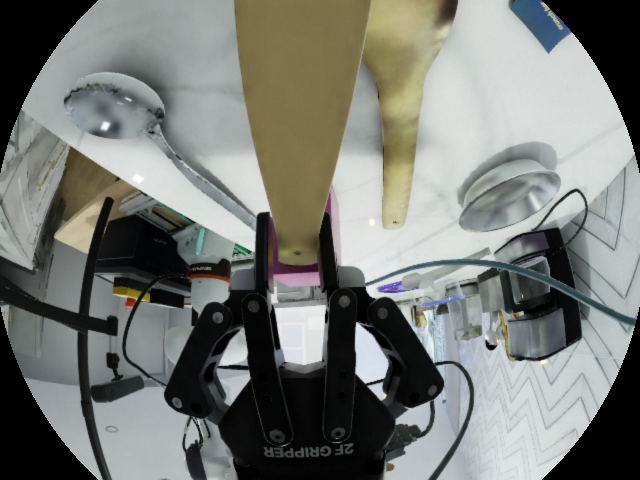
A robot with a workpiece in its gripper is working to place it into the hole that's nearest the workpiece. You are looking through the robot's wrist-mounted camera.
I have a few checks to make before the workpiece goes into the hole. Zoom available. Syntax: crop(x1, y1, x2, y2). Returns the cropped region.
crop(110, 150, 340, 380)
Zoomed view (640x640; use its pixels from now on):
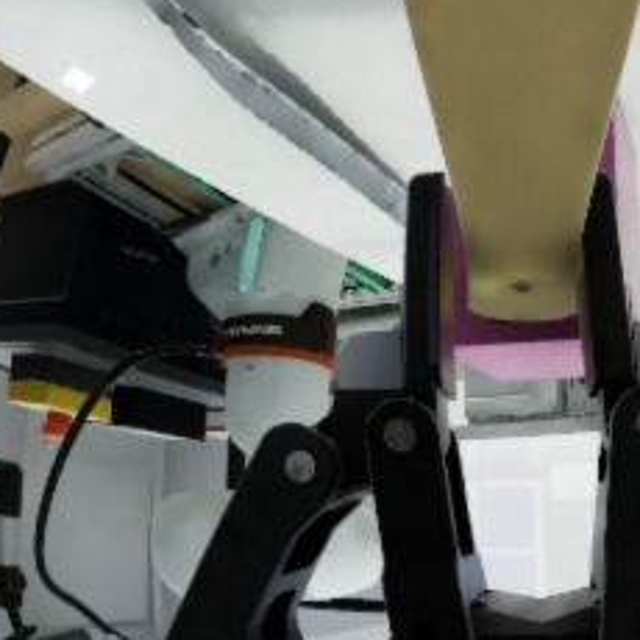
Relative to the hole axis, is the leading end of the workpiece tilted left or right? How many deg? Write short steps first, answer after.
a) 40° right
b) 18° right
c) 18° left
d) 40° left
Leading end at x=523, y=308
50 mm back along its center line: x=521, y=219
If it were straight, that would be at x=430, y=223
The difference has a component of 86.9 px right
At about 5.71 px/mm, that's 86.9 / 5.71 = 15.2 mm
Its back end leans asin(15.2 / 50) = 18° that way, so its leading end points left
Answer: c
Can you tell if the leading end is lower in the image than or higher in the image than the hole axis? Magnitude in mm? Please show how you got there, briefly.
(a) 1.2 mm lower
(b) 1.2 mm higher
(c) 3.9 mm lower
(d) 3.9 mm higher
Leading end at x=523, y=308, hole at x=536, y=305
Gap along the axis ≈ 9.9 mm
Pushed straight in, it lands at x=536, y=319
Its miss has a component of 14.8 px down in the image
Scale that way ≈ 3.83 px/mm
Offset = 14.8 / 3.83 = 3.9 mm
Answer: c
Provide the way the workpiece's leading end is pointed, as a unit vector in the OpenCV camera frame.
[-0.08, 0.37, 0.92]
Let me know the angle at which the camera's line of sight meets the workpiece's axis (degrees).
17°
